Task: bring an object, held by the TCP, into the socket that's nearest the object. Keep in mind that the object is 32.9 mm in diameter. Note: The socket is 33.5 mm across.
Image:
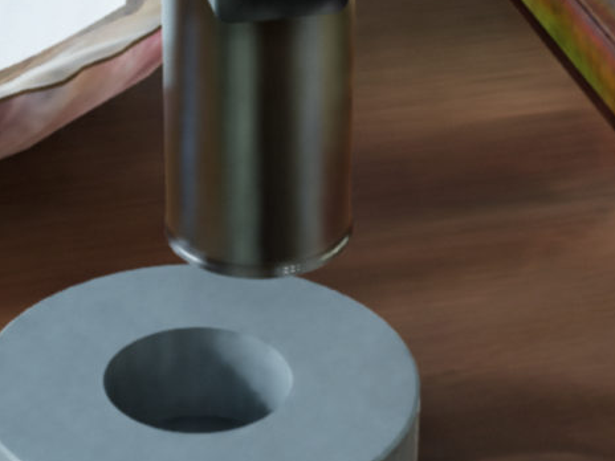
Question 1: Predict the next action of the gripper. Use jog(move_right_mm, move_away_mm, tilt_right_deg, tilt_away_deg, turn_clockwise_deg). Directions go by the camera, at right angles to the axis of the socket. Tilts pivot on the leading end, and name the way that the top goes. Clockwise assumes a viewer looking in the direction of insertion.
jog(-10.6, -5.4, 1, 2, 0)
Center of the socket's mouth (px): [197, 378]
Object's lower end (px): [258, 227]
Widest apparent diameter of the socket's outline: 188 px
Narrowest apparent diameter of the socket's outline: 105 px
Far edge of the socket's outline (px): [198, 327]
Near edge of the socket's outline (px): [196, 433]
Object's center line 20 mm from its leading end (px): [258, 128]
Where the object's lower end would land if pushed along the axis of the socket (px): [257, 362]
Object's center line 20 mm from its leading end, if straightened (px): [259, 126]
